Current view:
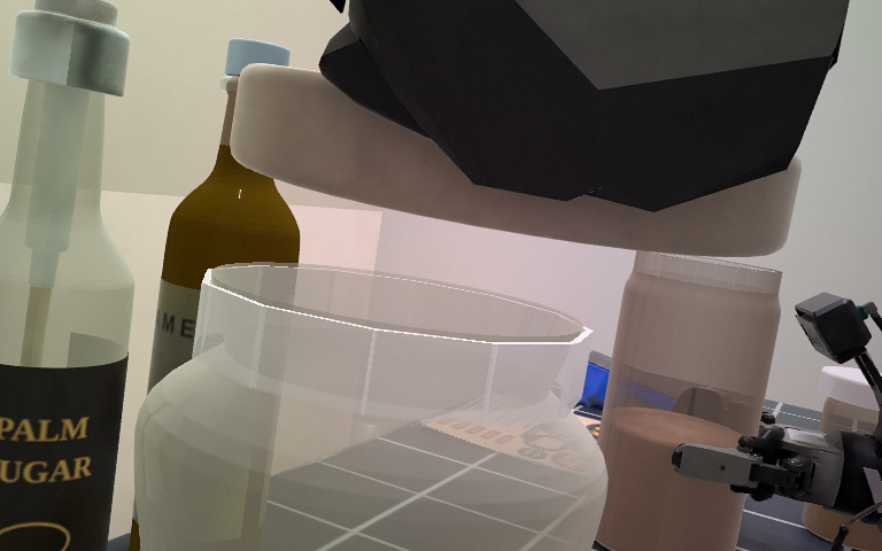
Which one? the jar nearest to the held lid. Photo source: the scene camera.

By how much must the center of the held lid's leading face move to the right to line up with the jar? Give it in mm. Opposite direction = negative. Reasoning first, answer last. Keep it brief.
Leading end at [502, 198], jar at [399, 298]
Gap along the axis ≈ 23.1 mm
Pushed straight on, it lands at [484, 312]
Its miss has a component of 86.2 px to the right
Scale that way ≈ 4.97 px/mm
Offset = 86.2 / 4.97 = 17.3 mm
So: -17.3

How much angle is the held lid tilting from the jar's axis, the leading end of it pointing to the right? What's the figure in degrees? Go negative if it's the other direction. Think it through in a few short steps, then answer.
Leading end at [502, 198]
10 mm back along its center line: [511, 147]
If it were straight, that would be at [510, 147]
The difference has a component of 0.7 px to the right
At about 5.08 px/mm, that's 0.7 / 5.08 = 0.1 mm
Its back end leans asin(0.1 / 10) = 1° that way, so its leading end points to the left
So: -1

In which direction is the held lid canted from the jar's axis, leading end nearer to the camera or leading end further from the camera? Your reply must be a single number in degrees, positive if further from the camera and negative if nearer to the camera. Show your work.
If it were straight, the held lid would be seen about 90° from end-on
It's seen about 85° from end-on
Its back end leans 90 - 85 = 5° nearer to the camera, so its leading end points further from the camera
So: 5
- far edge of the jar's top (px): [409, 279]
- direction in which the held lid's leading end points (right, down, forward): [-0.16, 0.97, 0.19]
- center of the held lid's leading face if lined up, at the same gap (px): [415, 184]
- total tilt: 5°
